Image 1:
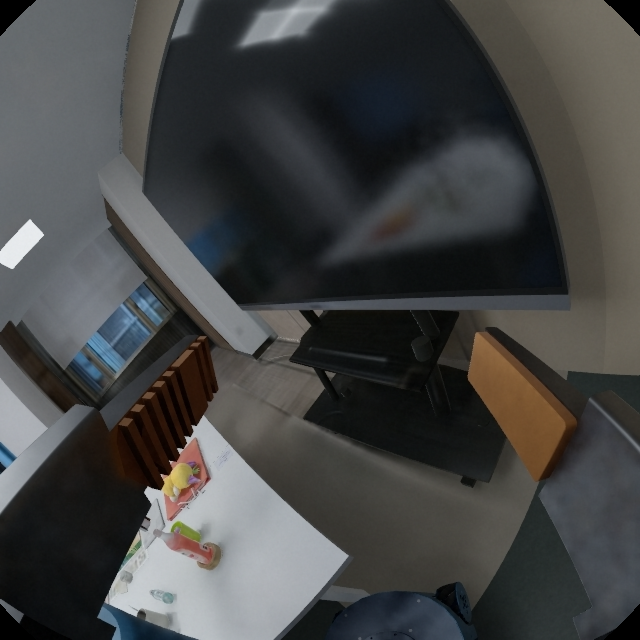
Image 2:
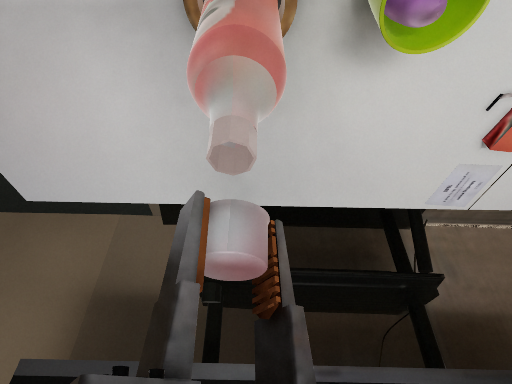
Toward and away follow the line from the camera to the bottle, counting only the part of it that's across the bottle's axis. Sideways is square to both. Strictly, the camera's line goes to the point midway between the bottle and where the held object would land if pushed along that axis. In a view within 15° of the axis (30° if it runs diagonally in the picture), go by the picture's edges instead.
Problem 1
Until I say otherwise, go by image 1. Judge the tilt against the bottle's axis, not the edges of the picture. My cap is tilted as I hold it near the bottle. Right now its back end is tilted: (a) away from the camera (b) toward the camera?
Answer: b

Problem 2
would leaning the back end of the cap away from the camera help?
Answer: yes

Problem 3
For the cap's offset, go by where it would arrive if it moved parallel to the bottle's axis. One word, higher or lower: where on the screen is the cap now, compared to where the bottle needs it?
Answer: higher

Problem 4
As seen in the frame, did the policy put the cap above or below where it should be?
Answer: Above

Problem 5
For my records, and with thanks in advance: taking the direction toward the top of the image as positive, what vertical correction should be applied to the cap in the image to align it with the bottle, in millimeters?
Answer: -7.4 mm

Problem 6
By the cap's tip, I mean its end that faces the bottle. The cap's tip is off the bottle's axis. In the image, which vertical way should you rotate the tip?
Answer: Up

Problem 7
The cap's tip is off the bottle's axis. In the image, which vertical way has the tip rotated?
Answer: Down
